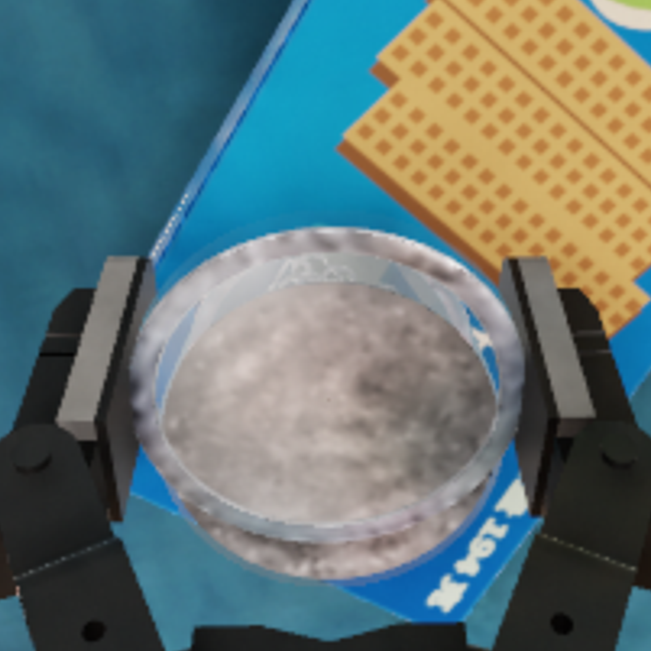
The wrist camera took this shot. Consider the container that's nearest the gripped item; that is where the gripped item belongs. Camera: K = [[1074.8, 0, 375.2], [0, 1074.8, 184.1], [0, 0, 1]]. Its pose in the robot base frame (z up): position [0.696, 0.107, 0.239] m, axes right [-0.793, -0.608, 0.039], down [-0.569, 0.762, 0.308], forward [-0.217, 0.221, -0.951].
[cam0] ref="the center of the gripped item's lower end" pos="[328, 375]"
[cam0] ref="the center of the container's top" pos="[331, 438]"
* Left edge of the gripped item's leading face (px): [135, 378]
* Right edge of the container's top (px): [504, 436]
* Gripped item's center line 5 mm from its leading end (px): [329, 395]
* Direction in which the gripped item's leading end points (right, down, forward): [-0.06, -0.48, 0.88]
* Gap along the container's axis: 8.0 mm
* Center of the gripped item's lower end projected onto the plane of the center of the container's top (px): [328, 352]
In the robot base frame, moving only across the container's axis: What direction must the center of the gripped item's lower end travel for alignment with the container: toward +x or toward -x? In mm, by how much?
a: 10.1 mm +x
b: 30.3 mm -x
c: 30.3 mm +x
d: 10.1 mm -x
d
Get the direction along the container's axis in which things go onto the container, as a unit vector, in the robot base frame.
[0.00, 0.00, -1.00]
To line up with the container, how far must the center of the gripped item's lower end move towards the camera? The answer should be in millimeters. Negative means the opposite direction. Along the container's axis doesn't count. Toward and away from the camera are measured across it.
-16.1
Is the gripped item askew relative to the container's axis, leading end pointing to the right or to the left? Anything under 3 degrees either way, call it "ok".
ok
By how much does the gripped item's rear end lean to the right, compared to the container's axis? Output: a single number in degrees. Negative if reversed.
1
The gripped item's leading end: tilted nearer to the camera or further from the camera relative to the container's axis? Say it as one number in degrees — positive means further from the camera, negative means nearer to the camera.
-11
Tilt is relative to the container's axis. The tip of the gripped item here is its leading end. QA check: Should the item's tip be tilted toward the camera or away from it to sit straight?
The tip should be tilted 11° away from the camera.
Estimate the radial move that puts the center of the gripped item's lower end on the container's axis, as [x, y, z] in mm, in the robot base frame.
[-10.1, 12.6, 0.0]
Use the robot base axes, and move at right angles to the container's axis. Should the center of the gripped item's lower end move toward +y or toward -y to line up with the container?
+y
